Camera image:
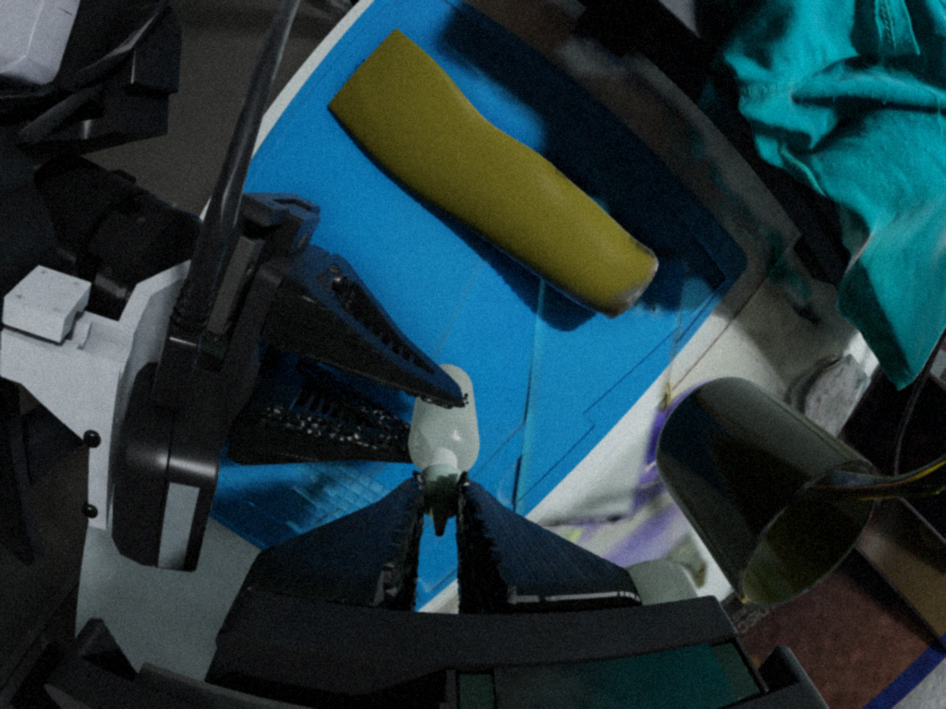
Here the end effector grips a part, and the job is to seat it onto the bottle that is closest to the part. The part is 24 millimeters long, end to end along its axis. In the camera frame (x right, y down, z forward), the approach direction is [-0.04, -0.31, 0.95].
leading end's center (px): (441, 480)
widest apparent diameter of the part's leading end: 45 px
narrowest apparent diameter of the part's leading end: 34 px
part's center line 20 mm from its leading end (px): (440, 524)
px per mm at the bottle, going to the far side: 2.5
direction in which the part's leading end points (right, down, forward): [-0.03, -0.41, 0.91]
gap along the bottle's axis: 3 mm
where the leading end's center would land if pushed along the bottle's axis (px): (441, 475)
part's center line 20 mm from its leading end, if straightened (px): (440, 519)
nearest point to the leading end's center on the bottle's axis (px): (440, 480)

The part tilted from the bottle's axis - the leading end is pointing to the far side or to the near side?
near side

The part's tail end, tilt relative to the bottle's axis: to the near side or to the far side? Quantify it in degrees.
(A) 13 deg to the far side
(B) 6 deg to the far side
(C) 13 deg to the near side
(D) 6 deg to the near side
B
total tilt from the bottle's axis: 6 deg
